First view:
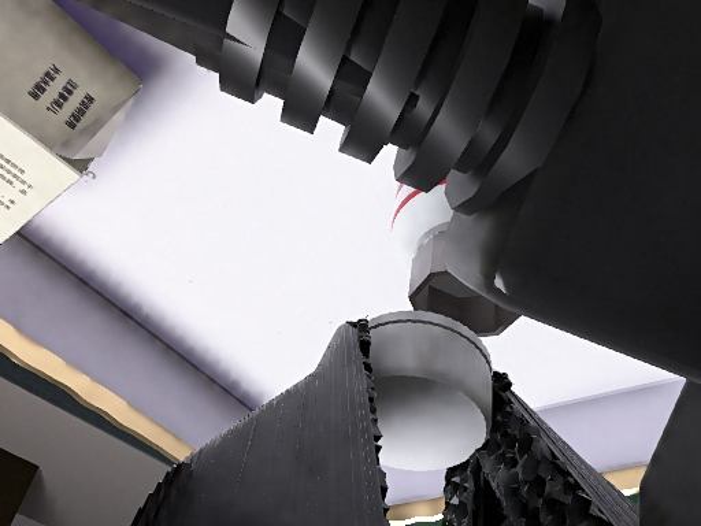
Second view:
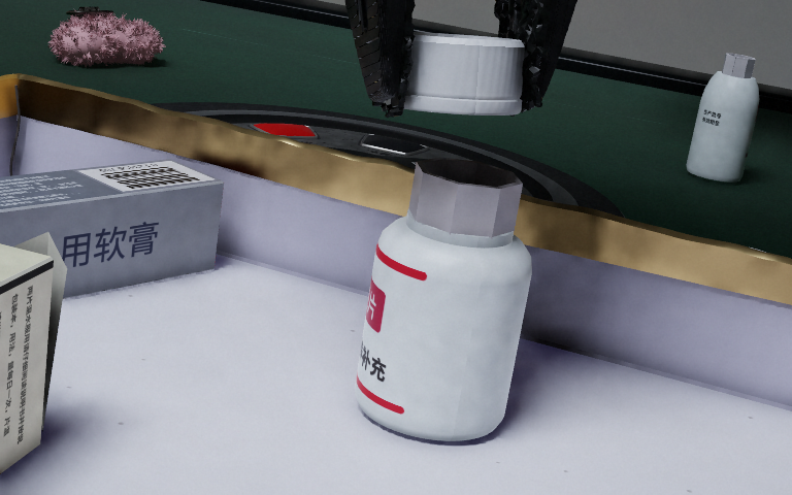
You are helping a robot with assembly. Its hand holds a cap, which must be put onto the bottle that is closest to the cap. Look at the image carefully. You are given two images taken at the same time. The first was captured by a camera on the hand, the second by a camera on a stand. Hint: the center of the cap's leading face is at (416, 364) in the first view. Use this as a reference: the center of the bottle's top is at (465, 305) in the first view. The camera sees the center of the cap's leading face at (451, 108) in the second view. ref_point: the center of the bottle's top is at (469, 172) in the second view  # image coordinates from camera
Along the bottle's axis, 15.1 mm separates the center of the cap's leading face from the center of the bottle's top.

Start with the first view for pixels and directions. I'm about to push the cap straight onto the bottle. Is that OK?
No. Swing the cap's back end 8.1 degrees away from the viewer, pivoting on its leading end. Move the cap 9 mm to the right and 1 mm toward the viewer. Then slide it straight on.
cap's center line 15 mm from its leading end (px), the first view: (410, 424)
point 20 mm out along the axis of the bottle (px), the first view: (463, 385)
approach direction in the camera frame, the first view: [0.14, -0.73, 0.67]
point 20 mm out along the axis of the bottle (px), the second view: (484, 84)
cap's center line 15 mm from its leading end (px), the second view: (456, 37)
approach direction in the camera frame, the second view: [-0.15, 0.94, 0.30]
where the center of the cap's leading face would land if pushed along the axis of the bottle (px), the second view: (440, 175)
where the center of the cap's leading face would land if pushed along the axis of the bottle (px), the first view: (421, 305)
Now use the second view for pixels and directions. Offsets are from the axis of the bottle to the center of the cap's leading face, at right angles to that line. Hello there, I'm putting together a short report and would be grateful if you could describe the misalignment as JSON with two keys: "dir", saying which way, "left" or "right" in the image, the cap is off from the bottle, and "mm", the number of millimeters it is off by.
{"dir": "left", "mm": 6}
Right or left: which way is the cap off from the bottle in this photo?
It's off to the left.
